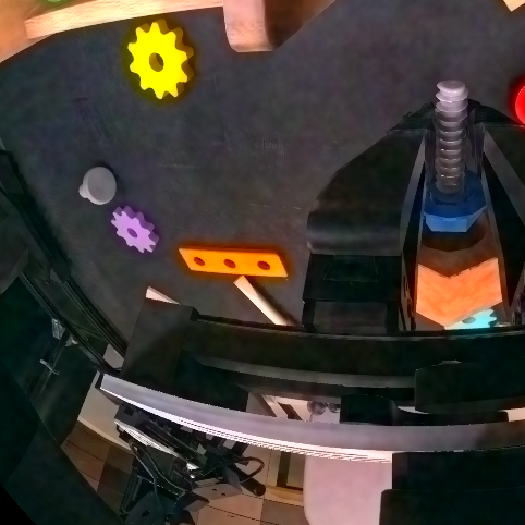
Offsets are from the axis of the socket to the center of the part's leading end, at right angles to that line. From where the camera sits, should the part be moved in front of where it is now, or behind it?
behind
